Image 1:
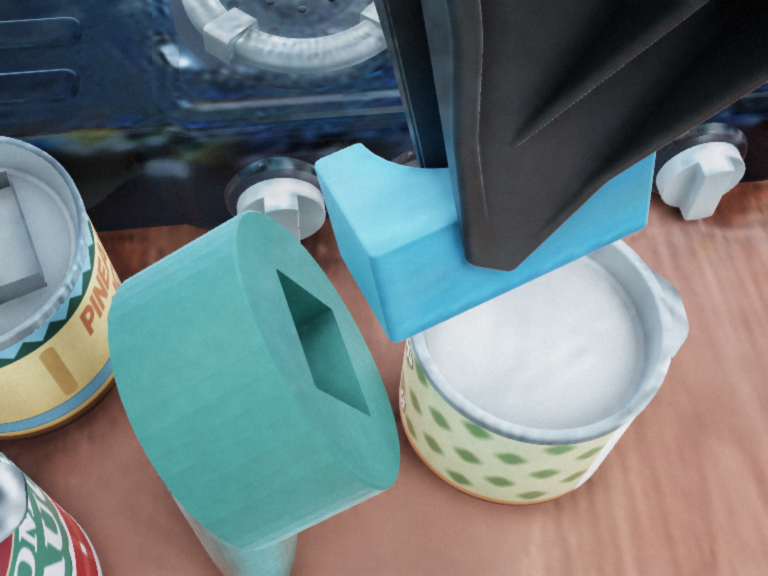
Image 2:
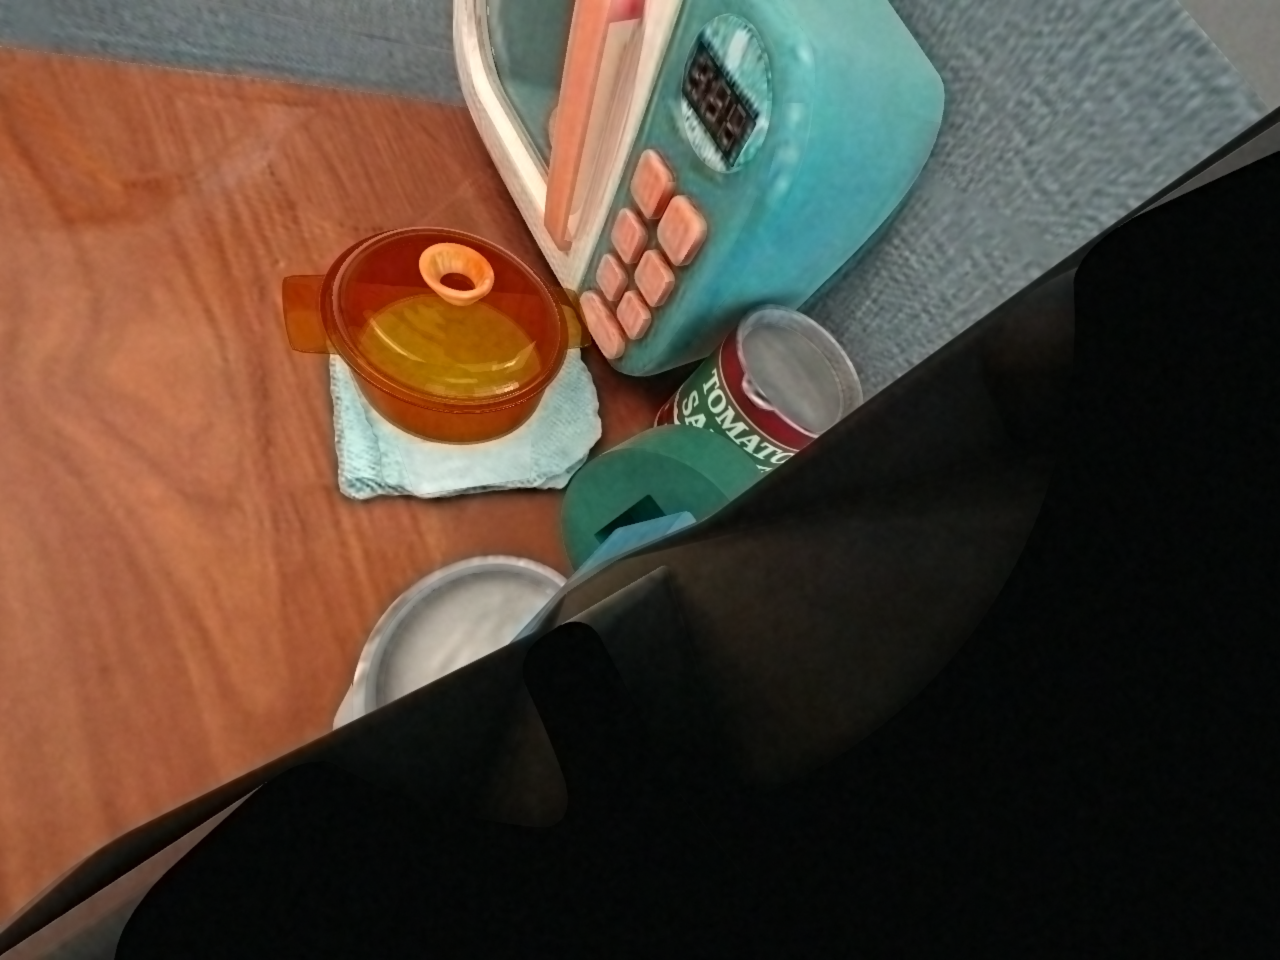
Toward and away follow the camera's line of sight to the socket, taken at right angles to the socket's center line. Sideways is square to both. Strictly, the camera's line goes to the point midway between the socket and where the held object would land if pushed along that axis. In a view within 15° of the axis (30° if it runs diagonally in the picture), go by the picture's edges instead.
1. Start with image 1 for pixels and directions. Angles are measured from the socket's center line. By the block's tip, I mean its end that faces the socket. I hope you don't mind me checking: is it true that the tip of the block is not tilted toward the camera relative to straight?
No
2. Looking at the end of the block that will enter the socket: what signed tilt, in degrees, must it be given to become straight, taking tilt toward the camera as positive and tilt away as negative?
-20°
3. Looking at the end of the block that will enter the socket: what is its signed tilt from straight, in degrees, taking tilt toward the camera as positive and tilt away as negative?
20°
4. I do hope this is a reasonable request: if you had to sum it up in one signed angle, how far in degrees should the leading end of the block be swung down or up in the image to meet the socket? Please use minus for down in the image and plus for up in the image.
-4°
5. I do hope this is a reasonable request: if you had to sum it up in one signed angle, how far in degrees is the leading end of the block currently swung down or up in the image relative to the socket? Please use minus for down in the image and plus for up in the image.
+4°
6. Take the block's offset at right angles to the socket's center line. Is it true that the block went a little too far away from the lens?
No
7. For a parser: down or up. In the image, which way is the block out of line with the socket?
up
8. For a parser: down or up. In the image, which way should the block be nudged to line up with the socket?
down
